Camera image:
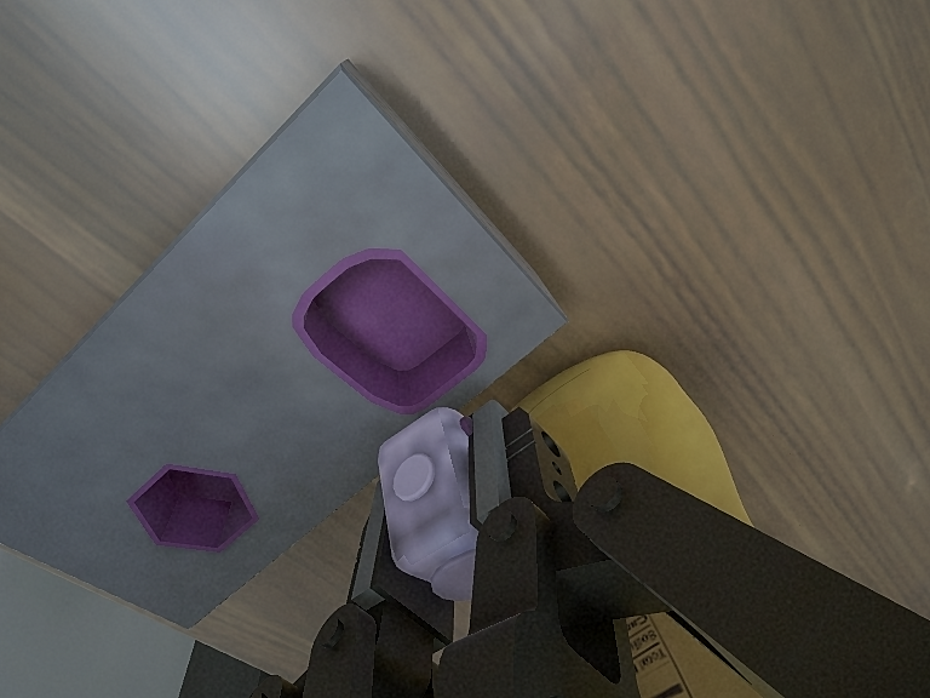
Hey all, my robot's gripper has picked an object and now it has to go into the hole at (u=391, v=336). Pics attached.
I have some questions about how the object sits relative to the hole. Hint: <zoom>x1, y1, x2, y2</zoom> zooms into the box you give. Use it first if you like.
<zoom>210, 180, 690, 660</zoom>
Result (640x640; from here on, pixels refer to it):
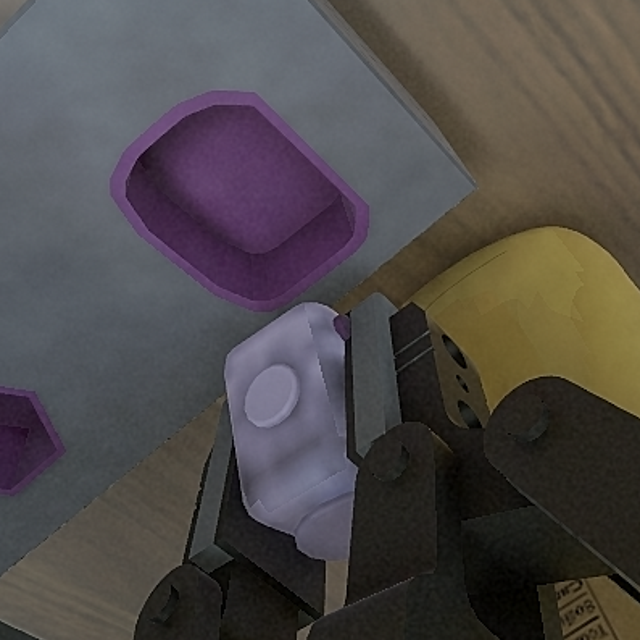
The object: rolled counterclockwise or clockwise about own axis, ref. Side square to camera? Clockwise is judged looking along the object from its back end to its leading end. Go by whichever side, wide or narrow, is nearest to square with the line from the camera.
Counterclockwise
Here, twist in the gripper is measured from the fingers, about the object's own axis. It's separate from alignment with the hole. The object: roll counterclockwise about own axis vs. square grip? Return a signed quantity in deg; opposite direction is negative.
0
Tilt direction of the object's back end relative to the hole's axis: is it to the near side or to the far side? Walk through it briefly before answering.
If it were straight, the object would be seen about 39° from end-on
It's seen about 52° from end-on
Its back end leans 52 - 39 = 13° to the far side, so its leading end points to the near side
Answer: Far side
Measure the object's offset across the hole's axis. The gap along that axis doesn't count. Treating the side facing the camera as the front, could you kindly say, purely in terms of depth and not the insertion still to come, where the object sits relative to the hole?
Behind it
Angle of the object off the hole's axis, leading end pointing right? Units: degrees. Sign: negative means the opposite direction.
-3
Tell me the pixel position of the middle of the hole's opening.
(242, 208)
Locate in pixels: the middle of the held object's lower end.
(317, 354)
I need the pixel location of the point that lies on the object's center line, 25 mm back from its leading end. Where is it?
(346, 475)
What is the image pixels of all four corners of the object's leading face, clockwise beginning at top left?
(221, 350), (306, 288), (404, 357), (327, 409)
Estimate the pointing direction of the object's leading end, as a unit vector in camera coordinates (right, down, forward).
[-0.21, -0.65, 0.73]
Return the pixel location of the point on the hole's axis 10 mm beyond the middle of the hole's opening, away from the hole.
(243, 234)
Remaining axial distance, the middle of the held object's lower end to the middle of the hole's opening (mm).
13.6 mm
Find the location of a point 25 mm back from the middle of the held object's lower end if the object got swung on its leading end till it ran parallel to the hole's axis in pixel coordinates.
(335, 454)
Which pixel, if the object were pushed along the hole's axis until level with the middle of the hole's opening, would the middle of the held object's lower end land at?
(309, 311)
